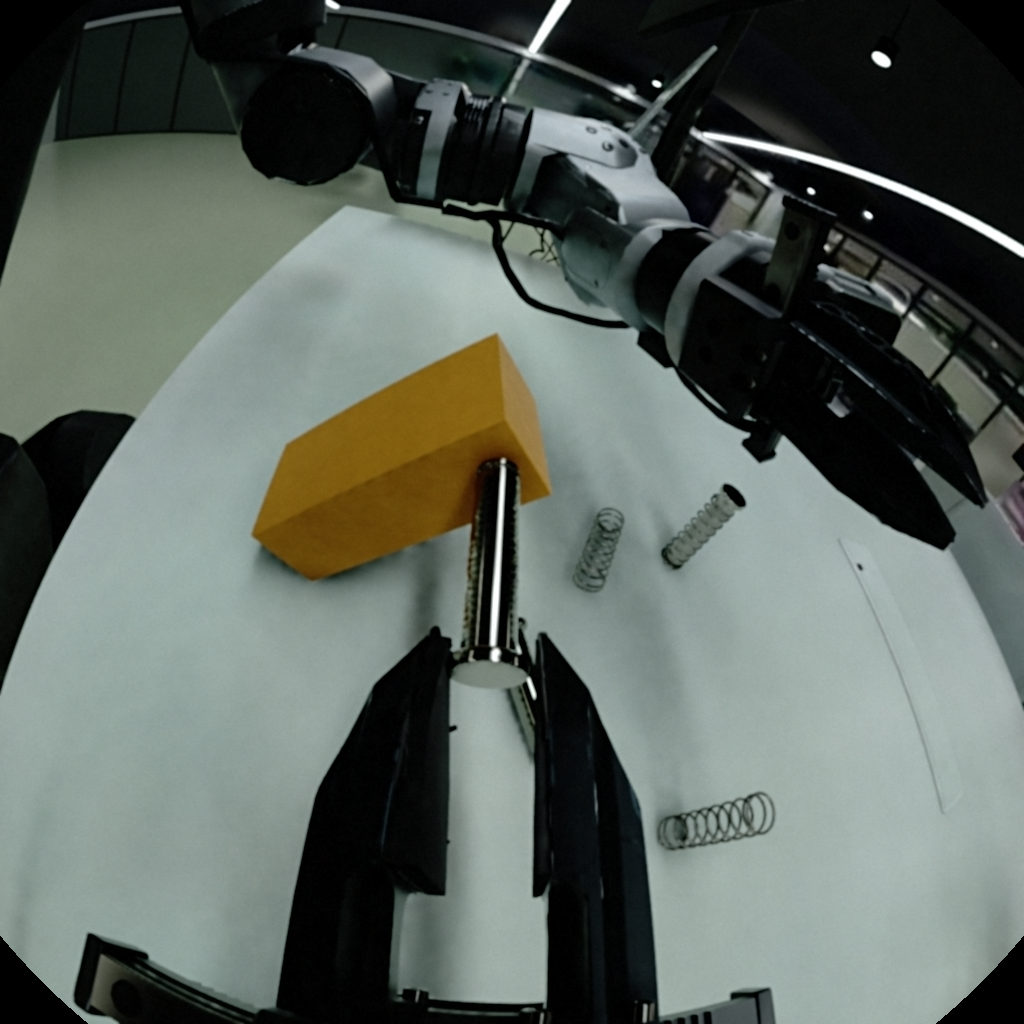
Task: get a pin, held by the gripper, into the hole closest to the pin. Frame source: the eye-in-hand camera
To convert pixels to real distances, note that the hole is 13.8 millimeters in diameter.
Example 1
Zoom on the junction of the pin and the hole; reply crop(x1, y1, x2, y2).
crop(350, 380, 630, 660)
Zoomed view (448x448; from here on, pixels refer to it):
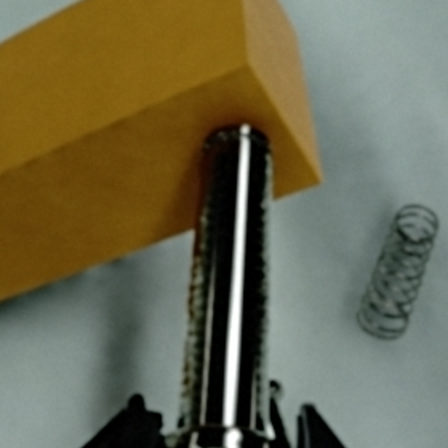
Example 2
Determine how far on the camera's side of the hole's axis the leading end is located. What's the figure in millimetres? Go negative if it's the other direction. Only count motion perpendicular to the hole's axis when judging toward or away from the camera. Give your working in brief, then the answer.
Leading end at x=237, y=147, hole at x=235, y=171
Gap along the axis ≈ 2.7 mm
Pushed straight in, it lands at x=236, y=137
Its miss has a component of 34.3 px closer to the camera
Scale that way ≈ 3.98 px/mm
Offset = 34.3 / 3.98 = 8.6 mm
=> 8.6
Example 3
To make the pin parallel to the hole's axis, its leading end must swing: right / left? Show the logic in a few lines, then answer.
Leading end at x=237, y=147
50 mm back along its center line: x=222, y=416
If it were straight, that would be at x=255, y=414
The difference has a component of 32.5 px left
At about 7.63 px/mm, that's 32.5 / 7.63 = 4.3 mm
Its back end leans asin(4.3 / 50) = 5° that way, so its leading end points right
=> left
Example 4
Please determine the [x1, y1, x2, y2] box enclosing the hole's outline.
[197, 144, 272, 197]
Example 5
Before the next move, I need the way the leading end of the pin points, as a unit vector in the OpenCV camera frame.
[0.02, -0.76, 0.65]
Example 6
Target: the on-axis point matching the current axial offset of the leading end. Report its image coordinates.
x=236, y=182
